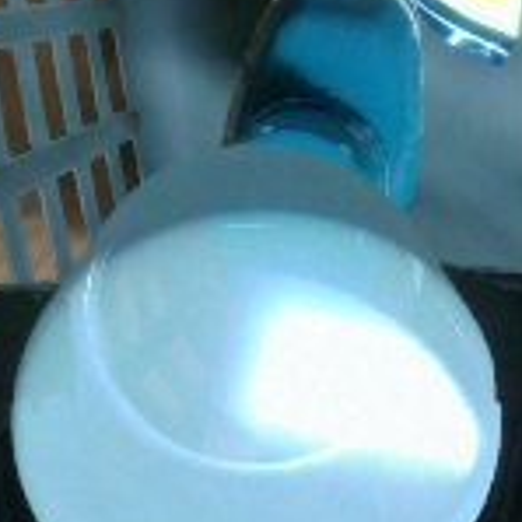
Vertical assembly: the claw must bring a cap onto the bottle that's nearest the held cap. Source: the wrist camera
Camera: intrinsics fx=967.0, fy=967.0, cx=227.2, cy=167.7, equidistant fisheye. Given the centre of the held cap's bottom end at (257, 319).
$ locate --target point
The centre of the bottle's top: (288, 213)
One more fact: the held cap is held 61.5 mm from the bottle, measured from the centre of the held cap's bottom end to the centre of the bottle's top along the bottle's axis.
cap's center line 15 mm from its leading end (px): (256, 385)
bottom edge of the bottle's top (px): (286, 292)
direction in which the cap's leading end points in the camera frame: [0.03, -0.19, 0.98]
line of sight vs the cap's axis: 20°
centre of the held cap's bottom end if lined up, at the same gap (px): (200, 368)
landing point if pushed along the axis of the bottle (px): (323, 181)
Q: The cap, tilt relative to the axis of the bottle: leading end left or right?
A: left
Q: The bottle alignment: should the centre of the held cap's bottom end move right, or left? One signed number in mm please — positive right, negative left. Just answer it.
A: -5.4
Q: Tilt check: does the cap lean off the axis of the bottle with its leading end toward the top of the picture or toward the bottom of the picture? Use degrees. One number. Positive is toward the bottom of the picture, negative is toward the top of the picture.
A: 1
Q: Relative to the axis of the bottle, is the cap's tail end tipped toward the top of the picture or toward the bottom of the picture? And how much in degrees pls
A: 1° up
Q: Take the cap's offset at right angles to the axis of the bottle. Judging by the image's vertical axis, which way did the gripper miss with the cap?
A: Up
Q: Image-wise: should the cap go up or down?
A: Down
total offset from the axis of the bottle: 7.6 mm
